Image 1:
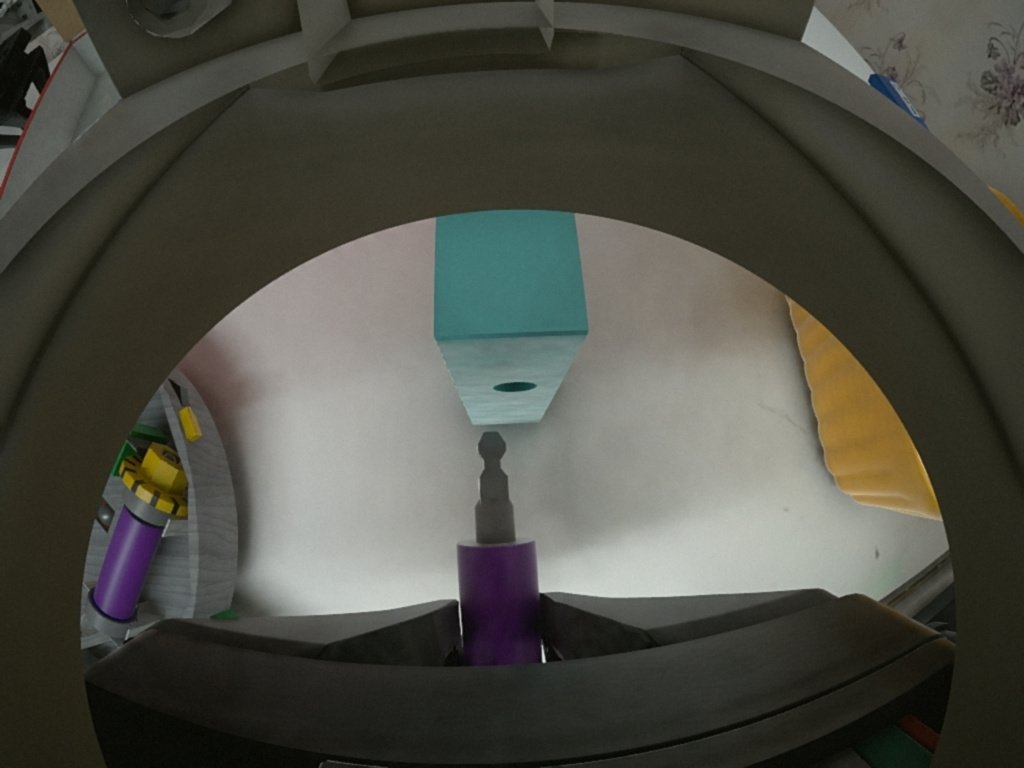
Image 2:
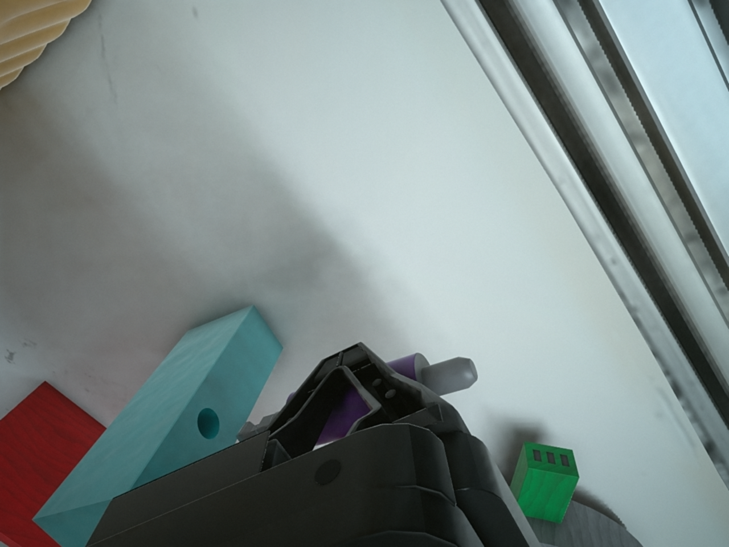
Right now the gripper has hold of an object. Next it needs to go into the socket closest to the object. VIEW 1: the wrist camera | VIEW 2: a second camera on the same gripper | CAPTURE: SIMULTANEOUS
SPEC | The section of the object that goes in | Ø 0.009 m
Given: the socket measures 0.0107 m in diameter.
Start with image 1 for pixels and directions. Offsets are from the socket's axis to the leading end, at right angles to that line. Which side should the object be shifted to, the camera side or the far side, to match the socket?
The far side, 4 mm.
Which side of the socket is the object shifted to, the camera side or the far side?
The camera side, 4 mm.
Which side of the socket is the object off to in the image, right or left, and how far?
Left, 6 mm
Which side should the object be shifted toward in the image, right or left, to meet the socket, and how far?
Right, 6 mm
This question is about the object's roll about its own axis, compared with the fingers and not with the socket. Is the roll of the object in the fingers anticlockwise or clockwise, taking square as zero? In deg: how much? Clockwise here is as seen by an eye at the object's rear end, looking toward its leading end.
clockwise, 6°
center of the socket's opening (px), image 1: (515, 387)
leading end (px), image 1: (490, 432)
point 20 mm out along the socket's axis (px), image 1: (519, 470)
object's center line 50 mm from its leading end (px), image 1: (502, 644)
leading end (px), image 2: (239, 437)
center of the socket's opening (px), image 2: (208, 423)
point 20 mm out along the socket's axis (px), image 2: (254, 409)
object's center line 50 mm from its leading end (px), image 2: (369, 399)
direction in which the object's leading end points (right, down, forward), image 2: [-0.87, 0.34, 0.35]
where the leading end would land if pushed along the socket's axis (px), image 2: (214, 444)
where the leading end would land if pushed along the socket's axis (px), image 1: (488, 384)
